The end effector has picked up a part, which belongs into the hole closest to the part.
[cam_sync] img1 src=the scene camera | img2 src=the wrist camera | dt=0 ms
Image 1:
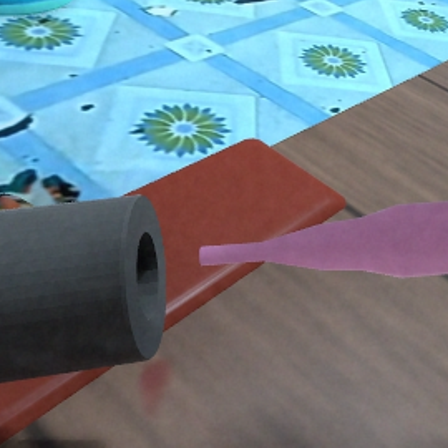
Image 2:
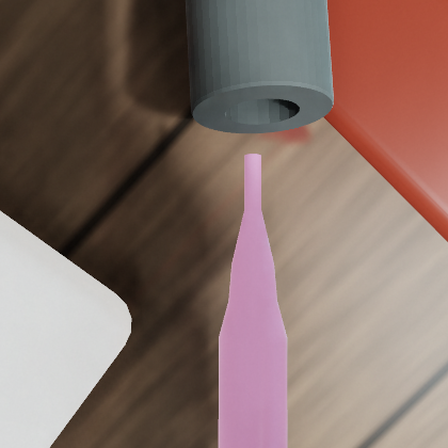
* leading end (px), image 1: (201, 256)
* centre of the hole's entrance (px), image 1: (148, 274)
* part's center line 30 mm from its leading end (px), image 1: (399, 240)
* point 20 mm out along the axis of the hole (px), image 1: (278, 257)
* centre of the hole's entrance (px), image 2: (262, 112)
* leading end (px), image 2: (252, 155)
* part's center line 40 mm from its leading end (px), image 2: (253, 399)
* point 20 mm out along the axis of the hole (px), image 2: (269, 225)
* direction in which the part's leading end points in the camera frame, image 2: [0.00, -1.00, 0.05]
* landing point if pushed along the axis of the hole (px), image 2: (249, 103)
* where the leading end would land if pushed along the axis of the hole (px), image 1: (139, 264)
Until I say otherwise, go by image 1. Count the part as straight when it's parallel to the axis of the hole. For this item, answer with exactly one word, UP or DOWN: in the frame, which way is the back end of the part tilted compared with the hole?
DOWN
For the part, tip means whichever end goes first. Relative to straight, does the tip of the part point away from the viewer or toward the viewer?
away
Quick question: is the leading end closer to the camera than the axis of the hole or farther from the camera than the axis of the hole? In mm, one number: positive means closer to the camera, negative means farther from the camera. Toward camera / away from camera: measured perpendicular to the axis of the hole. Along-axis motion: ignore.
5.0
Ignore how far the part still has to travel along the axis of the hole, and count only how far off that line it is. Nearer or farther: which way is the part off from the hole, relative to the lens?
Nearer
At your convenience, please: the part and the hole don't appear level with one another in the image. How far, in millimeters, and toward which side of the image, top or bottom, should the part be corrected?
Toward the bottom, 1.7 mm
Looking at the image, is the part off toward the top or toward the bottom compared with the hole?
It's off toward the top of the image.
